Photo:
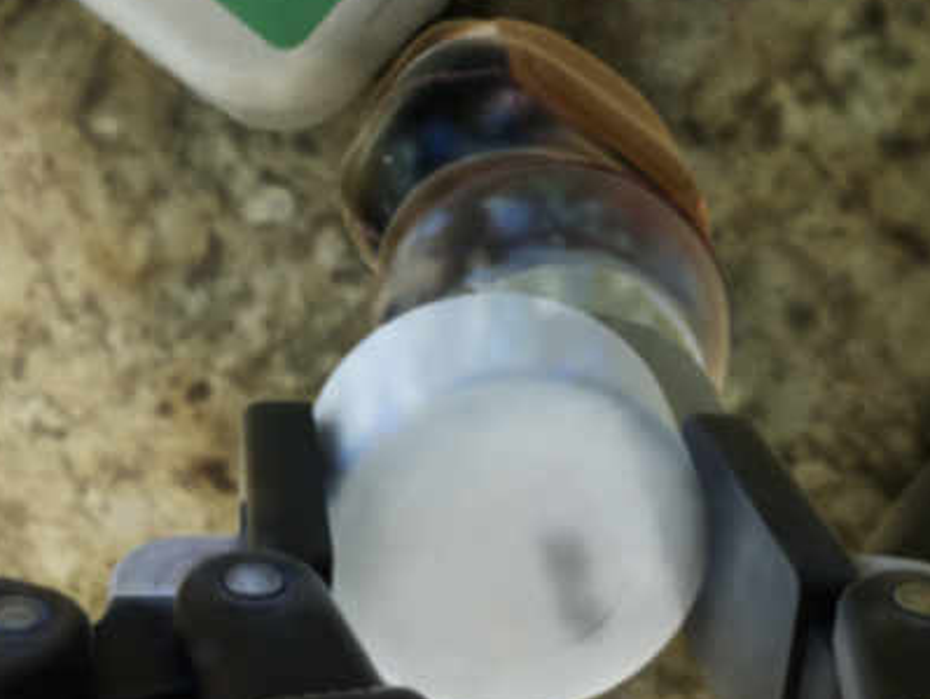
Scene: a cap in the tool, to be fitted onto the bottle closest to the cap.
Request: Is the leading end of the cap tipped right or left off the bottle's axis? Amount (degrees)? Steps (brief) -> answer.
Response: Leading end at [487, 465]
10 mm back along its center line: [499, 509]
If it were straight, that would be at [492, 510]
The difference has a component of 6.9 px right
At about 9.66 px/mm, that's 6.9 / 9.66 = 0.7 mm
Its back end leans asin(0.7 / 10) = 4° that way, so its leading end points left
So: left, 4 deg
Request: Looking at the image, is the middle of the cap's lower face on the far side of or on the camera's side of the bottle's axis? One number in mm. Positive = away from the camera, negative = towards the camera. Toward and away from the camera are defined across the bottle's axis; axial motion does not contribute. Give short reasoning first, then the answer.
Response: Leading end at [487, 465], bottle at [576, 449]
Gap along the axis ≈ 15.9 mm
Pushed straight on, it lands at [480, 403]
Its miss has a component of 59.7 px towards the camera
Scale that way ≈ 7.54 px/mm
Offset = 59.7 / 7.54 = 7.9 mm
So: -7.9
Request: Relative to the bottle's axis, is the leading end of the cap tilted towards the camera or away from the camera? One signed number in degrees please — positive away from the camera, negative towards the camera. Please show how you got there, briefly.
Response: Leading end at [487, 465]
10 mm back along its center line: [499, 509]
If it were straight, that would be at [492, 510]
The difference has a component of 0.0 px towards the camera
At about 8.53 px/mm, that's 0.0 / 8.53 = 0.0 mm
Its back end leans asin(0.0 / 10) = 0° that way
So: 0
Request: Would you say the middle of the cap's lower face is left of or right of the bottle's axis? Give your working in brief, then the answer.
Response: Leading end at [487, 465], bottle at [576, 449]
Gap along the axis ≈ 15.9 mm
Pushed straight on, it lands at [480, 403]
Its miss has a component of 86.8 px left
Scale that way ≈ 8.44 px/mm
Offset = 86.8 / 8.44 = 10.3 mm
So: left
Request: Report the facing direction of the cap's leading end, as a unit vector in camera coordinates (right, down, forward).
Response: [0.03, -0.31, 0.95]
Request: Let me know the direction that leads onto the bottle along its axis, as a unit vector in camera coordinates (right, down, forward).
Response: [0.10, -0.33, 0.94]
